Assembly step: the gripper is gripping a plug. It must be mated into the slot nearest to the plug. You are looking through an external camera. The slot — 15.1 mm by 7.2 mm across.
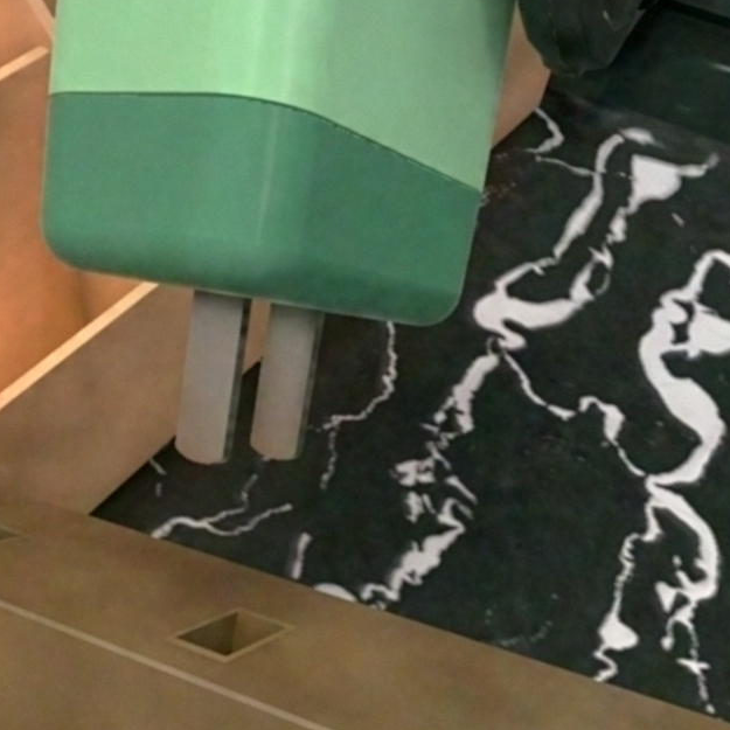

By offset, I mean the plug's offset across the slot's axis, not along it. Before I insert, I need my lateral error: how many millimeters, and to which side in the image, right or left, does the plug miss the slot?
2.5 mm, left
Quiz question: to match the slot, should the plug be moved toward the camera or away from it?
Away from it
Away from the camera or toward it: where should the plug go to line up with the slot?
Away from it
